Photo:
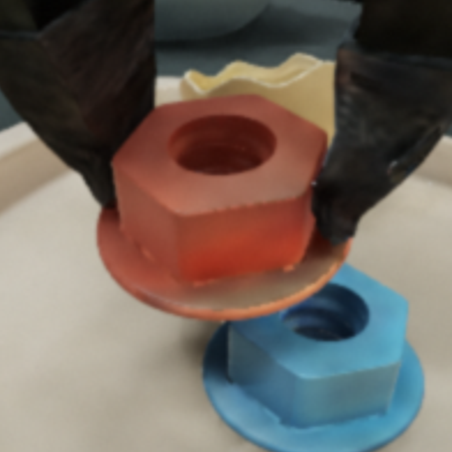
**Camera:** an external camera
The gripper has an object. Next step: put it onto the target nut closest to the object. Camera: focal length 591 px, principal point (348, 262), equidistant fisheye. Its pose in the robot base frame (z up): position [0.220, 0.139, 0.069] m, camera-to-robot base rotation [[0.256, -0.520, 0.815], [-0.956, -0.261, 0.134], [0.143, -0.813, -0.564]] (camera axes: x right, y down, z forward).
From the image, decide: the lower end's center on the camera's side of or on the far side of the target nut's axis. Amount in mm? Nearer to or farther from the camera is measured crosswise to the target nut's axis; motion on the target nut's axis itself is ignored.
far side, 3.2 mm
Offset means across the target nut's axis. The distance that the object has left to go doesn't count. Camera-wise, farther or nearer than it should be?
Farther
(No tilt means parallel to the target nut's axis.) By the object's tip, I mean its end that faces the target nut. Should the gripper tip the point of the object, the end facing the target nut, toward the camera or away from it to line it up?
Toward the camera
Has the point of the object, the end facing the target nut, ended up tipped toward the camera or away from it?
Away from it
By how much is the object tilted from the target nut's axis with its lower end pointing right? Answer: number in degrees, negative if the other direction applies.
2
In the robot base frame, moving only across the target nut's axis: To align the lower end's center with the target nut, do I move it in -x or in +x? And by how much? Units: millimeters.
+x, 1.4 mm
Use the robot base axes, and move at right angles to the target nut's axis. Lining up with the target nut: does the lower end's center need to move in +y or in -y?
-y
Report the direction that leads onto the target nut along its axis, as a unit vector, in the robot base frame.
[0.00, 0.00, -1.00]
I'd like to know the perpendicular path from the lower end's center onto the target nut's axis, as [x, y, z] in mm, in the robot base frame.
[1.4, -14.9, 0.0]
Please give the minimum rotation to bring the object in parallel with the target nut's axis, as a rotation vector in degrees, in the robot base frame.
[-1, 10, 0]
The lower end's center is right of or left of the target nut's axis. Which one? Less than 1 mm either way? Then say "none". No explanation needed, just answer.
left
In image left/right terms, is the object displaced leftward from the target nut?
Yes
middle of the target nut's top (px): (323, 309)
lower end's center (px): (224, 224)
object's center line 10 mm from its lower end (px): (222, 164)
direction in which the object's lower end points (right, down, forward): [-0.11, 0.71, 0.70]
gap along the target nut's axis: 10.3 mm
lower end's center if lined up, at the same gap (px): (333, 248)
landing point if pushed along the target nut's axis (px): (222, 286)
